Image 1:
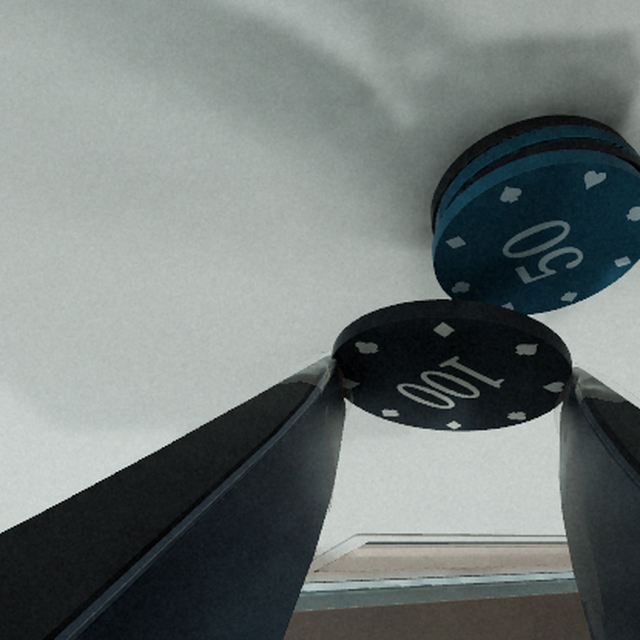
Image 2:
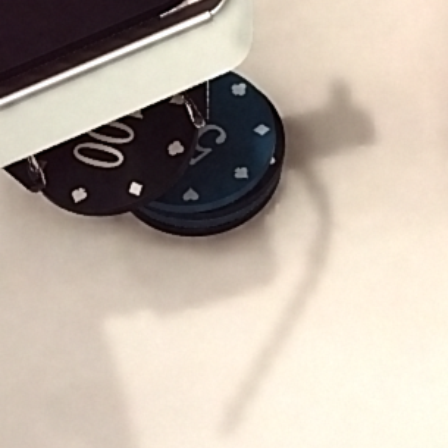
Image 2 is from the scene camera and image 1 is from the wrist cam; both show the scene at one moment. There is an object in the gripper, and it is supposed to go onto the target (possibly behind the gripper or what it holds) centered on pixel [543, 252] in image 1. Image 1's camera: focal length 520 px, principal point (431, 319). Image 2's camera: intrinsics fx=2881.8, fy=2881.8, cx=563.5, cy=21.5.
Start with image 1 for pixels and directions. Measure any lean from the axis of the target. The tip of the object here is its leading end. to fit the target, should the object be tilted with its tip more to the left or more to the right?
left
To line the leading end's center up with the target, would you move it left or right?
Right
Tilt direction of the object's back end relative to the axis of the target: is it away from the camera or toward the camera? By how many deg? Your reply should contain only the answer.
3° toward
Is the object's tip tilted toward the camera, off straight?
No.
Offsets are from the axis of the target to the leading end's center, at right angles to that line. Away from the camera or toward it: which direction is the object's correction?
Toward the camera.
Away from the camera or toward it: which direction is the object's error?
Away from the camera.
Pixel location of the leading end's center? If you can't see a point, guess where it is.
(450, 368)
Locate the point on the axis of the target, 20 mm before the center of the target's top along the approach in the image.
(575, 351)
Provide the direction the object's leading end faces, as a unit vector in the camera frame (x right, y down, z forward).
[0.06, -0.83, 0.56]
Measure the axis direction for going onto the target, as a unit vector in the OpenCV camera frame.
[-0.12, -0.82, 0.56]
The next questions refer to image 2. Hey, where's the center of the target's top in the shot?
(189, 133)
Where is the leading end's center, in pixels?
(112, 138)
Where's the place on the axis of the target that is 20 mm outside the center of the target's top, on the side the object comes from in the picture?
(183, 82)
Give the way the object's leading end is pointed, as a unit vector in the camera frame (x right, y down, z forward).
[0.12, 0.53, 0.84]
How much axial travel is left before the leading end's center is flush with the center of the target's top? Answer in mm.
17.0 mm
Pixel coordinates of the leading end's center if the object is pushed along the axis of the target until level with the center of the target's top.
(118, 180)
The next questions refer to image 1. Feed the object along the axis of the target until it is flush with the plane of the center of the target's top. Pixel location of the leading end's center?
(437, 286)
